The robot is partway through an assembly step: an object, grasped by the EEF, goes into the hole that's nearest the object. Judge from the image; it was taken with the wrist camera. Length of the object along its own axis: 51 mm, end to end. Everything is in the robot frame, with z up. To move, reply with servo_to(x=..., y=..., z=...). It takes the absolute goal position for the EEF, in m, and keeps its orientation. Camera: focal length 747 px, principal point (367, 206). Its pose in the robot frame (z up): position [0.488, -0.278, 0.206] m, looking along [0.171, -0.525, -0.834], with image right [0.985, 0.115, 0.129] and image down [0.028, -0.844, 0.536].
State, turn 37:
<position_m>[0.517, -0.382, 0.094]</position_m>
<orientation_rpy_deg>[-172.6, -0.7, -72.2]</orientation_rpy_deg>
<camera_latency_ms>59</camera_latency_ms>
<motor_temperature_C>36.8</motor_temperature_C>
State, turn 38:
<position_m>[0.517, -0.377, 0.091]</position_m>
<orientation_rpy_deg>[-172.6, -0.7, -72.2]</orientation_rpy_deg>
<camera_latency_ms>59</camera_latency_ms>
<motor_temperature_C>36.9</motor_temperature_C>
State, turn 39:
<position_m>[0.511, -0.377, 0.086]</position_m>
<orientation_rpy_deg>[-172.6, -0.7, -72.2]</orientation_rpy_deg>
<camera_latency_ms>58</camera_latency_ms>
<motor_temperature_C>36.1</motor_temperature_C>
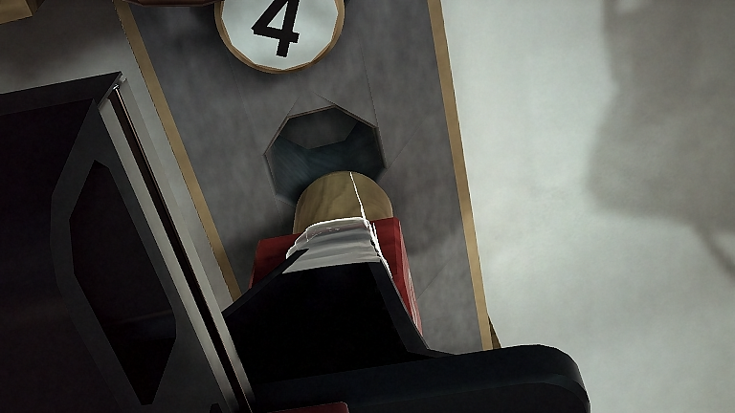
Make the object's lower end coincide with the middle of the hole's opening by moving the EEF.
servo_to(x=0.505, y=-0.366, z=0.084)
